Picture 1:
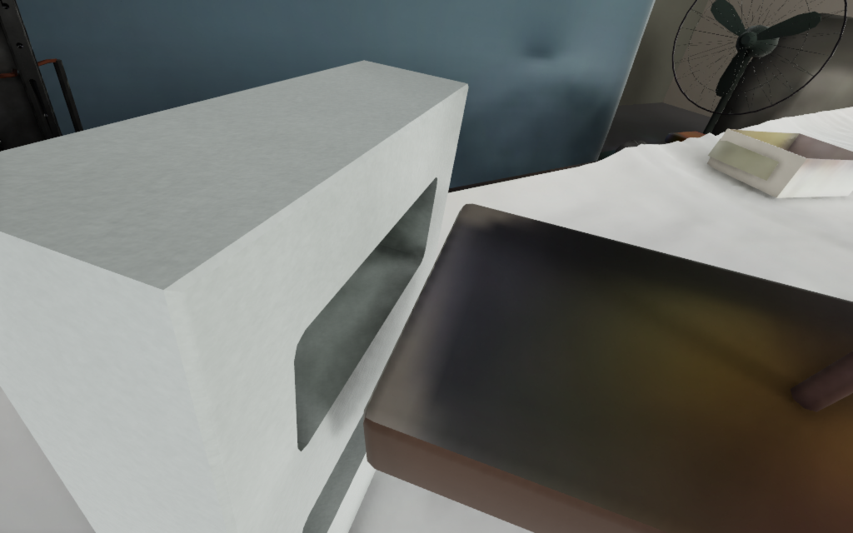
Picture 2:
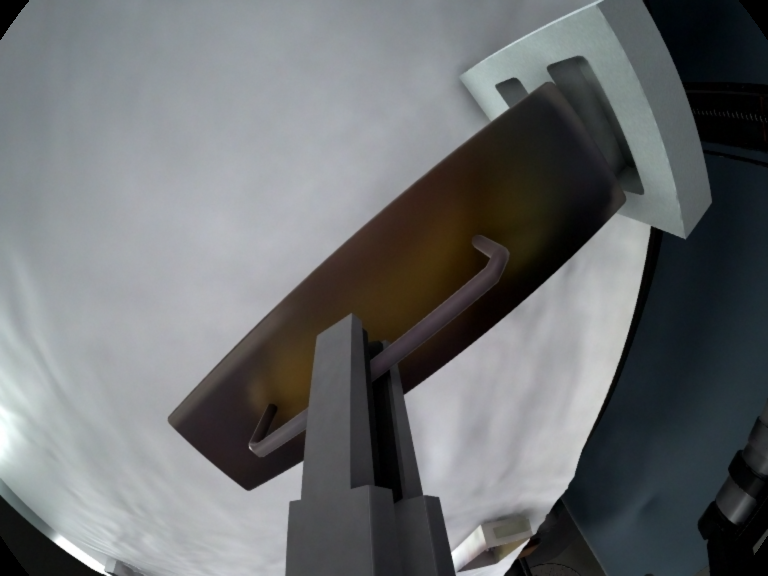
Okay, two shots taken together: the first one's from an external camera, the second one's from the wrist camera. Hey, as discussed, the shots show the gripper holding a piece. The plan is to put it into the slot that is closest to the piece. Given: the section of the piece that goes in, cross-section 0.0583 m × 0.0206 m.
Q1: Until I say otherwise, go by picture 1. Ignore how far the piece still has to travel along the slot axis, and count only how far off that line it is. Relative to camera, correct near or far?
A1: Near

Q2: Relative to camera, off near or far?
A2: Far

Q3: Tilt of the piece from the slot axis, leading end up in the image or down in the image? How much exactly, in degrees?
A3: 1 deg down

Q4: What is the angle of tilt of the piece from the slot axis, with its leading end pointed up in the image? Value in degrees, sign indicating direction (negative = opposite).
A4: -1

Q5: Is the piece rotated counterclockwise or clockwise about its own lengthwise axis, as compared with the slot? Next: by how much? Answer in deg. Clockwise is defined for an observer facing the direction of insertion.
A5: 12 deg counterclockwise

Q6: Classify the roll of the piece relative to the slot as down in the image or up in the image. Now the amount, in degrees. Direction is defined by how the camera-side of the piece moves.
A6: 12 deg down

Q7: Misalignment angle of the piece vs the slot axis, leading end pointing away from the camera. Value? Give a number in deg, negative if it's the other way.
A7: 1
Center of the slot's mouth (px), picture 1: x=384, y=284
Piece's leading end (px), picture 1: x=420, y=313
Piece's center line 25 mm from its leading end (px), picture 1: x=539, y=351
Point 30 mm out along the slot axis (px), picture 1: x=534, y=333
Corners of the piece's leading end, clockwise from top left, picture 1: x=463, y=199, x=453, y=258, x=362, y=465, x=356, y=417
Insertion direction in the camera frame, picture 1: [-0.94, -0.29, 0.17]
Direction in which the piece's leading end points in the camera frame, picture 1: [-0.94, -0.28, 0.19]
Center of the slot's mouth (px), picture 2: x=600, y=128
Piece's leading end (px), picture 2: x=582, y=143
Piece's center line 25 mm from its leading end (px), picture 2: x=545, y=175
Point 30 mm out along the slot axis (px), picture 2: x=555, y=167
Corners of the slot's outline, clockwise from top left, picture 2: x=544, y=66, x=583, y=53, x=646, y=196, x=606, y=186
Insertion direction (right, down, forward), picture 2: [0.76, -0.63, -0.17]
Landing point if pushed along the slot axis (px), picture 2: x=592, y=134
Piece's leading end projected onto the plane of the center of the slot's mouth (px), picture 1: x=386, y=302
